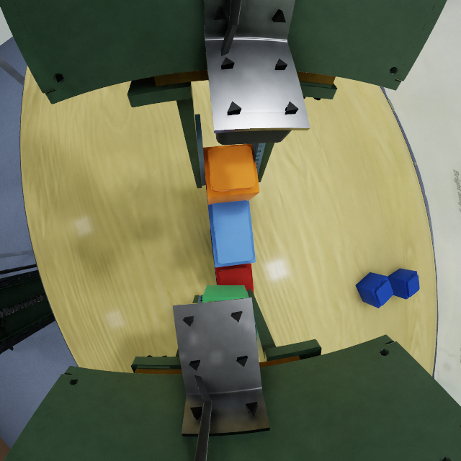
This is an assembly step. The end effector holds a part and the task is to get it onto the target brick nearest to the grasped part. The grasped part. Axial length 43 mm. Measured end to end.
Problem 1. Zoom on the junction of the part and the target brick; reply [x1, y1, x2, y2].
[160, 250, 270, 360]
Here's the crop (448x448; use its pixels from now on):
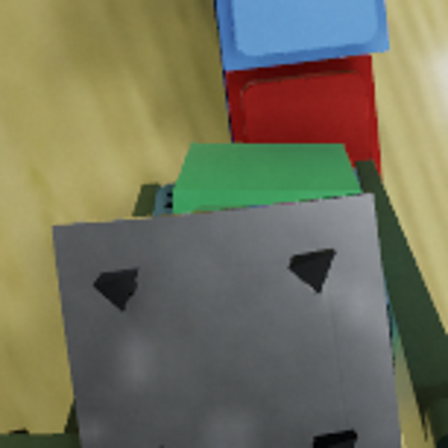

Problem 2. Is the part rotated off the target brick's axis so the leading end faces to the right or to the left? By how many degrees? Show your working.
Leading end at [266, 215]
10 mm back along its center line: [266, 229]
If it were straight, that would be at [270, 230]
The difference has a component of 3.1 px to the left
At about 4.95 px/mm, that's 3.1 / 4.95 = 0.6 mm
Its tail end leans asin(0.6 / 10) = 3° that way, so its leading end points to the right
Answer: Right, 3 degrees

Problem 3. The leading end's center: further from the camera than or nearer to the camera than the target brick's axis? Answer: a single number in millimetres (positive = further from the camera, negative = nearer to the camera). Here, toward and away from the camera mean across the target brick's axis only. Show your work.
Leading end at [266, 215], target brick at [309, 139]
Gap along the axis ≈ 3.5 mm
Pushed straight on, it lands at [265, 211]
Its miss has a component of 52.1 px further from the camera
Scale that way ≈ 4.44 px/mm
Offset = 52.1 / 4.44 = 11.7 mm
Answer: 11.7

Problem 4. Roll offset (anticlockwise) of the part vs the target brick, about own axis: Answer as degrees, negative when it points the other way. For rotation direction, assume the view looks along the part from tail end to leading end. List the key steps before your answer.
Across its leading end, its midline runs from [190, 214] to [341, 215]
Matched to the target brick, that would run from [191, 222] to [341, 207]
So it's rolled about 6° clockwise
Answer: -6

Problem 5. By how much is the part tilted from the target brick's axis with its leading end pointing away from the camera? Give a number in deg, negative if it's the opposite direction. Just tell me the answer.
2
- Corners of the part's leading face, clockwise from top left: [190, 142], [343, 143], [340, 285], [191, 284]
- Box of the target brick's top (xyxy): [239, 70, 376, 207]
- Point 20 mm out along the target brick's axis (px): [321, 162]
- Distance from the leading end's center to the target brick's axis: 18.4 mm
